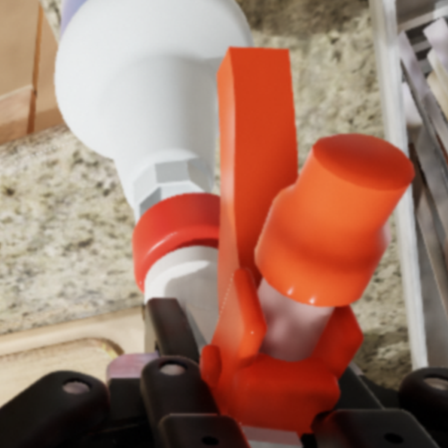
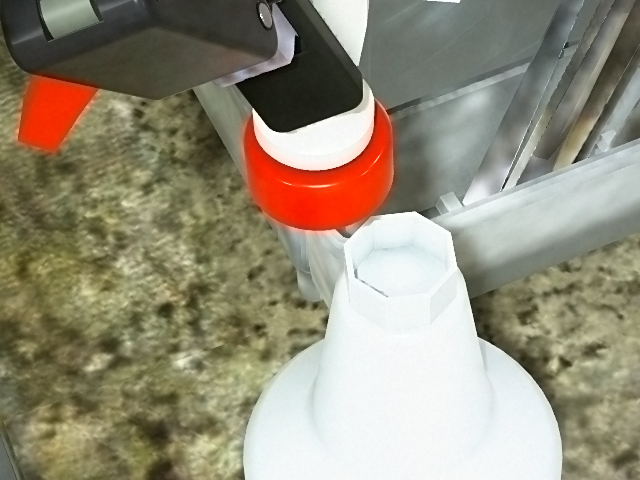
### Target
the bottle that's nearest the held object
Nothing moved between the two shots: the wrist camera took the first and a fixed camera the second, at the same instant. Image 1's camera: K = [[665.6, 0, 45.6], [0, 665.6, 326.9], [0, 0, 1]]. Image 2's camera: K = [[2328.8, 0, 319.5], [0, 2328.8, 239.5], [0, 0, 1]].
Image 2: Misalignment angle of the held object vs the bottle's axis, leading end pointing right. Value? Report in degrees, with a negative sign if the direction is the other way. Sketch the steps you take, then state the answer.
Leading end at (320, 172)
10 mm back along its center line: (318, 144)
If it were straight, that would be at (318, 144)
The difference has a component of 0.5 px left
At about 4.52 px/mm, that's 0.5 / 4.52 = 0.1 mm
Its back end leans asin(0.1 / 10) = 1° that way, so its leading end points right
Answer: 1

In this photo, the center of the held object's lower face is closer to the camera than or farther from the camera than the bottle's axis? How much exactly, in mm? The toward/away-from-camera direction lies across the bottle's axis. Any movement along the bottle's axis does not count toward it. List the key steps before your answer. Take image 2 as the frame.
Image 2: leading end at (320, 172), bottle at (400, 256)
Image 1: leading end at (188, 238), bottle at (173, 212)
Let g be the gap along the axis, d the offset away from image 2's camera, and s the offset to the right in image 2
s ≈ -17.8 mm
In image 2 it looks 19.0 mm out along the axis: 0.6 g + 0.8 d + 0.02 s = 19.0
In image 1 it looks 3.4 mm across the axis (right is positive): 0.98 d - 0.22 s = 3.4
Solving: g = 33.0 mm, d = -0.5 mm
Answer: closer, 0.5 mm

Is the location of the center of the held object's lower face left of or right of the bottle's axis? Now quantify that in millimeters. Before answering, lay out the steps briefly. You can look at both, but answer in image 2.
Leading end at (320, 172), bottle at (400, 256)
Gap along the axis ≈ 33.1 mm
Pushed straight on, it lands at (324, 260)
Its miss has a component of 75.5 px left
Scale that way ≈ 4.24 px/mm
Offset = 75.5 / 4.24 = 17.8 mm
Answer: left, 17.8 mm
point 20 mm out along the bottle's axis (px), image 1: (179, 252)
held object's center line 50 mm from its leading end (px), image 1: (211, 376)
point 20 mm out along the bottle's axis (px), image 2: (399, 204)
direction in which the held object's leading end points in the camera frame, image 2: [0.04, 0.60, 0.80]
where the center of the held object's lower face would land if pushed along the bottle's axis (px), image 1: (177, 169)

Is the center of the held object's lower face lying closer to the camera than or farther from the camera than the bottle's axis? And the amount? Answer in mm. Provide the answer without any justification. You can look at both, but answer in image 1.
closer, 17.5 mm
